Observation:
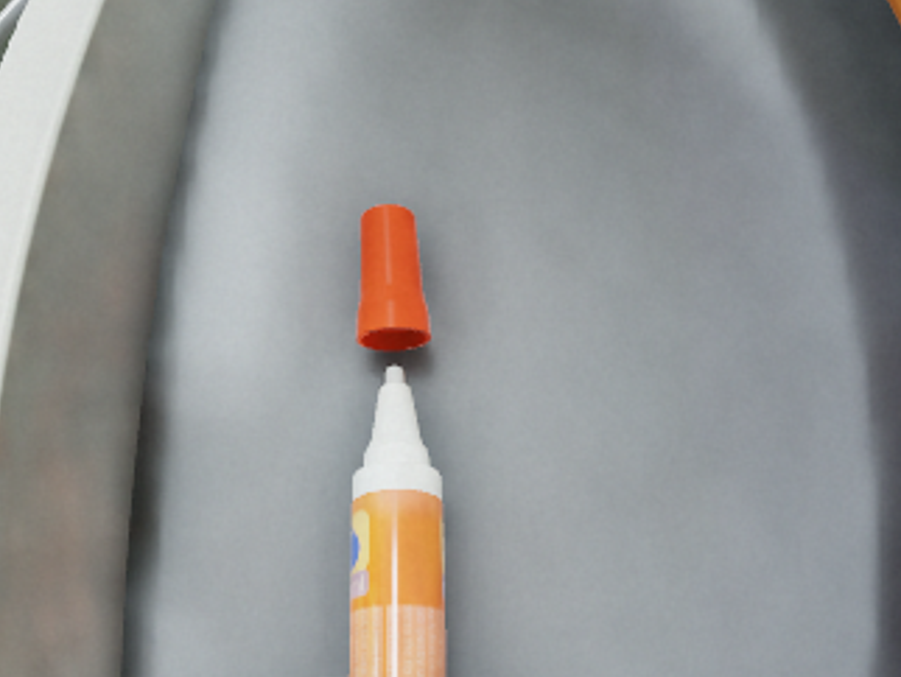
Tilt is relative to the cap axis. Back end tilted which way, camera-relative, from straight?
Toward the camera.

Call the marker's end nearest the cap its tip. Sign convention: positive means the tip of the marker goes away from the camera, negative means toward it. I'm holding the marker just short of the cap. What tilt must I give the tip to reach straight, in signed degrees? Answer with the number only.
-16

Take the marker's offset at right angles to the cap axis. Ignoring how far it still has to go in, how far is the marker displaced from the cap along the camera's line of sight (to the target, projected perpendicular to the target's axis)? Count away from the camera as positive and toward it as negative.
+4.4 mm

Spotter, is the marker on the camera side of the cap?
No

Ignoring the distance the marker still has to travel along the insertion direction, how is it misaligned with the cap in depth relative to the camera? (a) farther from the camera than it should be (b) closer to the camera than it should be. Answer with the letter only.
a
